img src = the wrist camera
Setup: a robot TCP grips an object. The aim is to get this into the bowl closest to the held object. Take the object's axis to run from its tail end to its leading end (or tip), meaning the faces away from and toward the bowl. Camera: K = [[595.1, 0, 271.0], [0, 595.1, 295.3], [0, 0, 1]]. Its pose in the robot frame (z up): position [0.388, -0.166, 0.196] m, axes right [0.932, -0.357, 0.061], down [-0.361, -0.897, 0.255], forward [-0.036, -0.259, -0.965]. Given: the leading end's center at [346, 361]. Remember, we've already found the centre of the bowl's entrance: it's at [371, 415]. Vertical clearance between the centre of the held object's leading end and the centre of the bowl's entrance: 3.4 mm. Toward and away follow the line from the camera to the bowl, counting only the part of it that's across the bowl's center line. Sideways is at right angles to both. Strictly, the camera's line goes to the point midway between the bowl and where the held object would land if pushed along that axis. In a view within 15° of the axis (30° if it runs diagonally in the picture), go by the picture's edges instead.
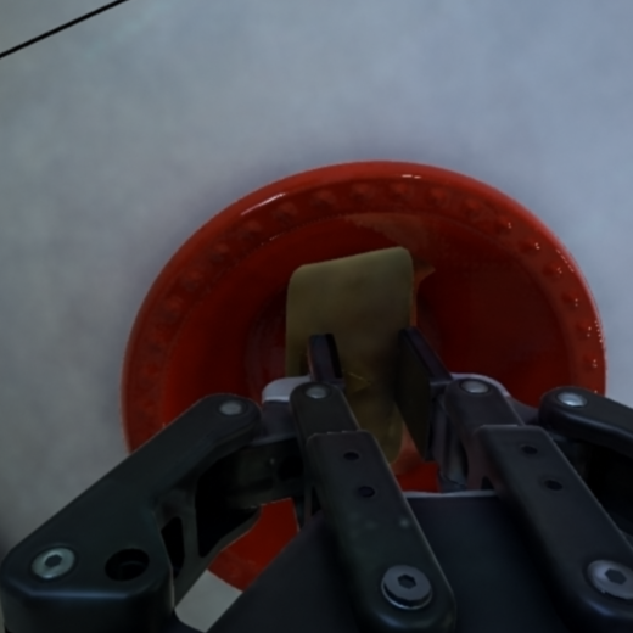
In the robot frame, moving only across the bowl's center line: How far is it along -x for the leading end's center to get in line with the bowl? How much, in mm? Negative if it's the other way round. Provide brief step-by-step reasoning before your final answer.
Move right ≈ -0.6 mm, along [1.00, 0.10, 0.00]
Move to the far side ≈ 20.6 mm, along [0.10, -1.00, 0.00]
x: -0.6 × 1.0 + 20.6 × 0.1 = 1.5 mm
Answer: -1.5
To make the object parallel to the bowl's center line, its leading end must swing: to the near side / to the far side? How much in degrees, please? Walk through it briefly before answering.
If it were straight, the object would be seen about 24° from end-on
It's seen about 27° from end-on
Its tail end leans 27 - 24 = 3° to the far side, so its leading end points to the near side
Answer: far side, 3°
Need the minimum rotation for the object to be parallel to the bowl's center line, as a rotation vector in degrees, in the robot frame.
[-4, 1, 0]
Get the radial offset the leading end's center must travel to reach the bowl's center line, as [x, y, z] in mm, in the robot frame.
[1.4, -20.6, 0.0]
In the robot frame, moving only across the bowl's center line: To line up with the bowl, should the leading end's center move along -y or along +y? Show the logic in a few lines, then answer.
Move right ≈ -0.6 mm, along [1.00, 0.10, 0.00]
Move to the far side ≈ 20.6 mm, along [0.10, -1.00, 0.00]
y: -0.6 × 0.1 + 20.6 × -1.0 = -20.7 mm
Answer: -y
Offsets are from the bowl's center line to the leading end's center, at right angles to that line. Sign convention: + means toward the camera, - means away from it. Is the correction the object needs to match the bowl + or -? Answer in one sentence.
The correction is -.
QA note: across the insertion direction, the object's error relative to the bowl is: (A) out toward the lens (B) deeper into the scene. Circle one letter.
A
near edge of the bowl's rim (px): [279, 233]
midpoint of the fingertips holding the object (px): [359, 363]
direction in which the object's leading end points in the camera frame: [-0.07, -0.31, 0.95]
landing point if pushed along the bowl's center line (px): [344, 357]
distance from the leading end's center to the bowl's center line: 20.6 mm
